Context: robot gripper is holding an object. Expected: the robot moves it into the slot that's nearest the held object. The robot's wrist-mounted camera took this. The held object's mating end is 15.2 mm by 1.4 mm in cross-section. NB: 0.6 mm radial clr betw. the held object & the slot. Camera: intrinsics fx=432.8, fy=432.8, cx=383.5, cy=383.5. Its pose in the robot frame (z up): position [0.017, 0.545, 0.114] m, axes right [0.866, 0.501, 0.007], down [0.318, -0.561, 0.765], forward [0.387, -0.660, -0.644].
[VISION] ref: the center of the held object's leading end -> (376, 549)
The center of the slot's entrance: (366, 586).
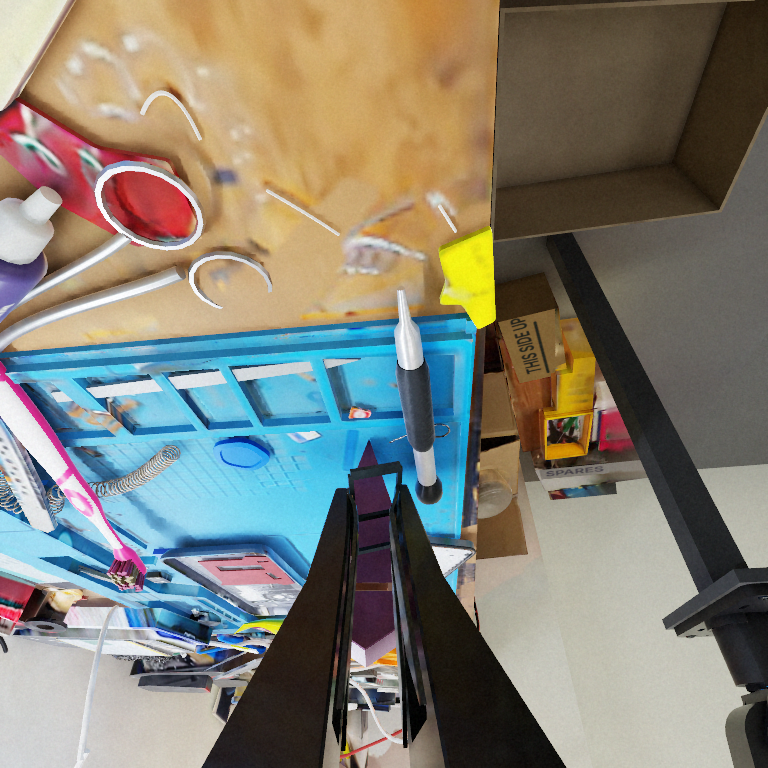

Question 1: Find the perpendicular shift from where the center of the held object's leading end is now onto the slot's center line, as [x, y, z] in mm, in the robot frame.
[-3.1, -1.7, 2.5]

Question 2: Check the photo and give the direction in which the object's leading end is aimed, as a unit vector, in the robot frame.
[0.45, -0.81, 0.38]

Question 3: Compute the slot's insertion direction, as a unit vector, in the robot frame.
[0.48, -0.88, 0.00]

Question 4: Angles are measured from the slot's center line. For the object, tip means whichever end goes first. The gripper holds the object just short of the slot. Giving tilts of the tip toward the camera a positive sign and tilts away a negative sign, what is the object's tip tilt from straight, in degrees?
+22°

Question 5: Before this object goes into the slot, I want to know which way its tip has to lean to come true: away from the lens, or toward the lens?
Away from the lens

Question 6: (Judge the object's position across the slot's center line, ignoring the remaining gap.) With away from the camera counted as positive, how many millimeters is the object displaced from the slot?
2.5 mm

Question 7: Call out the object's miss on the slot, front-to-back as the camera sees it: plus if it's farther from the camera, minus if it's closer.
+2.5 mm

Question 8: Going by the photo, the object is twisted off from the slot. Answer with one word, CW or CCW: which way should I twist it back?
CW

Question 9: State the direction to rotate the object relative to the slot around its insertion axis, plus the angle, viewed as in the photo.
clockwise, 15°

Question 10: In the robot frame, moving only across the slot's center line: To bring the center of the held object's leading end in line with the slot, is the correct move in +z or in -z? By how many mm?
+z, 2.5 mm

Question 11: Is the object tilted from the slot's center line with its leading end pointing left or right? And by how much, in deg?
0°

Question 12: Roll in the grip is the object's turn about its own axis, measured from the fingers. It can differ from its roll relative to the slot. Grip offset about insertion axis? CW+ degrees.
-14°

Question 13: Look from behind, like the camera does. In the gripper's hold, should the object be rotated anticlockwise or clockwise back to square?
It should be rotated clockwise by 14 degrees.

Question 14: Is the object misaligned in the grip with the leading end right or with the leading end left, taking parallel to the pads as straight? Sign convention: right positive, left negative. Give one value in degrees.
1

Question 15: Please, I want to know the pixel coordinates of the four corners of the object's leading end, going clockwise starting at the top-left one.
(354, 552), (396, 542), (398, 546), (355, 555)

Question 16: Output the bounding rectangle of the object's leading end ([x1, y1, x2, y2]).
[354, 542, 398, 555]

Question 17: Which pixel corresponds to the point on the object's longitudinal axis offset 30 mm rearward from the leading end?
(376, 474)

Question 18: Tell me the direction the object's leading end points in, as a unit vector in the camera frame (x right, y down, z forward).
[-0.01, 0.89, 0.46]

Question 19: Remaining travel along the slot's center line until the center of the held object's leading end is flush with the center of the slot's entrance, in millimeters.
32.0 mm

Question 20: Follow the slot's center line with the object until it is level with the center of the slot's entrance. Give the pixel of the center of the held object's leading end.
(375, 579)

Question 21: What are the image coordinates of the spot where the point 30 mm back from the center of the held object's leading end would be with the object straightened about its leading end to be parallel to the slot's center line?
(377, 509)

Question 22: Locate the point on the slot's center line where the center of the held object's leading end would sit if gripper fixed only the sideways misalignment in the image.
(365, 557)
